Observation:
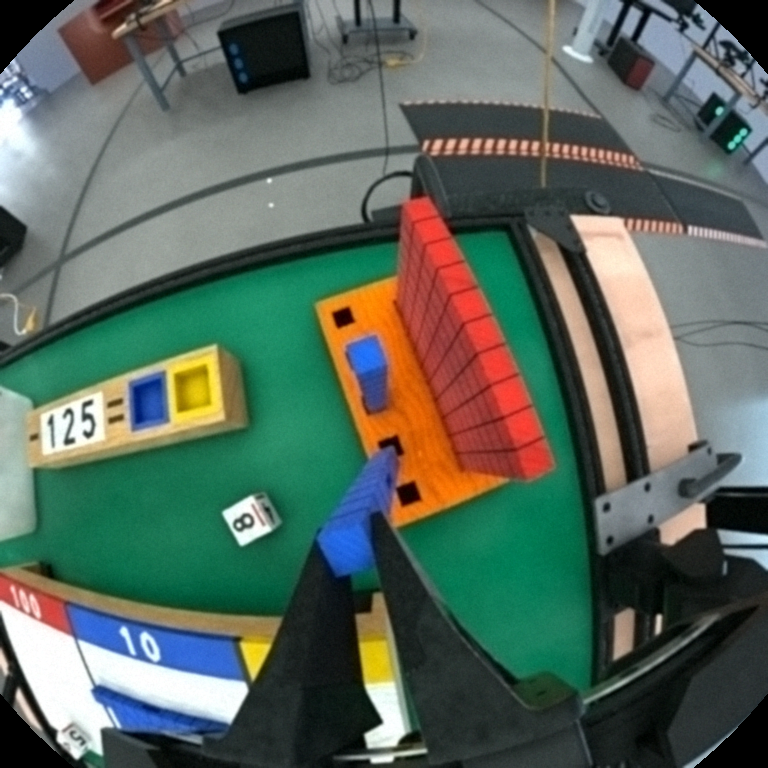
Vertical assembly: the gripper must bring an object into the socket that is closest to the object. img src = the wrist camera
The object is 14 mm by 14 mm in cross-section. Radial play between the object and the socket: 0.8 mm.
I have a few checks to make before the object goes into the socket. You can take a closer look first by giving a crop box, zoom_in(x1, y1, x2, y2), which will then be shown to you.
zoom_in(320, 410, 420, 510)
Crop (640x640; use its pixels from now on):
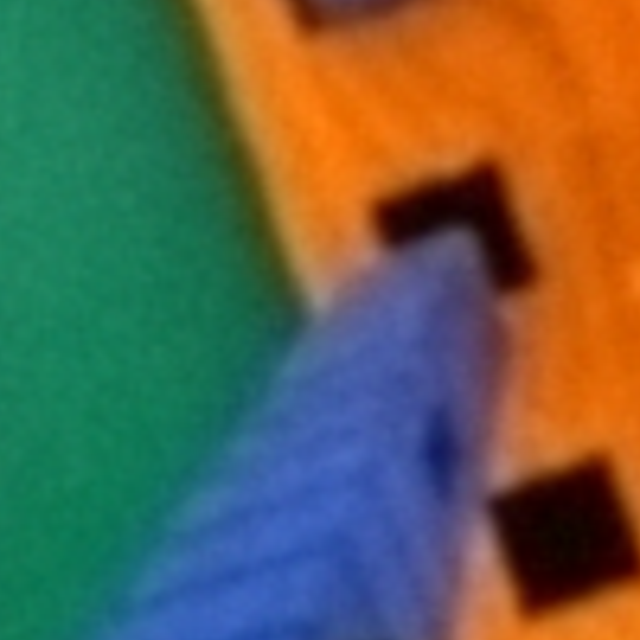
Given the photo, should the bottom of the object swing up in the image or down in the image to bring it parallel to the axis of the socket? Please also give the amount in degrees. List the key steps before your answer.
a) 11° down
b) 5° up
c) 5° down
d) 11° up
Bottom at [430, 308]
50 mm back along its center line: [383, 423]
If it were straight, that would be at [434, 313]
The difference has a component of 110.6 px down in the image
At about 11.93 px/mm, that's 110.6 / 11.93 = 9.3 mm
Its rear end leans asin(9.3 / 50) = 11° that way, so its bottom points up in the image
=> a
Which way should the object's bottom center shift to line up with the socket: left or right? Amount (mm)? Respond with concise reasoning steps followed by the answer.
Bottom at [430, 308], socket at [455, 242]
Gap along the axis ≈ 15.5 mm
Pushed straight in, it lands at [429, 306]
Its miss has a component of 26.2 px left
Scale that way ≈ 8.86 px/mm
Offset = 26.2 / 8.86 = 3.0 mm
=> 3.0 mm right
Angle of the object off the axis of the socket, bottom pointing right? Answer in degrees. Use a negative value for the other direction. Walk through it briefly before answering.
Bottom at [430, 308]
50 mm back along its center line: [383, 423]
If it were straight, that would be at [434, 313]
The difference has a component of 51.4 px left
At about 12.05 px/mm, that's 51.4 / 12.05 = 4.3 mm
Its rear end leans asin(4.3 / 50) = 5° that way, so its bottom points right
=> 5
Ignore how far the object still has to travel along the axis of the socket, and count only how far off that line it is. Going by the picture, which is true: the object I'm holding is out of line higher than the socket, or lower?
lower
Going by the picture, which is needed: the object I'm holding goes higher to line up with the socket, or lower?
higher
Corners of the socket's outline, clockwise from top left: [362, 200], [497, 150], [548, 284], [413, 335]
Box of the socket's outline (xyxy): [362, 150, 548, 335]
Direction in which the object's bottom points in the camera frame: [0.09, 0.02, 1.00]
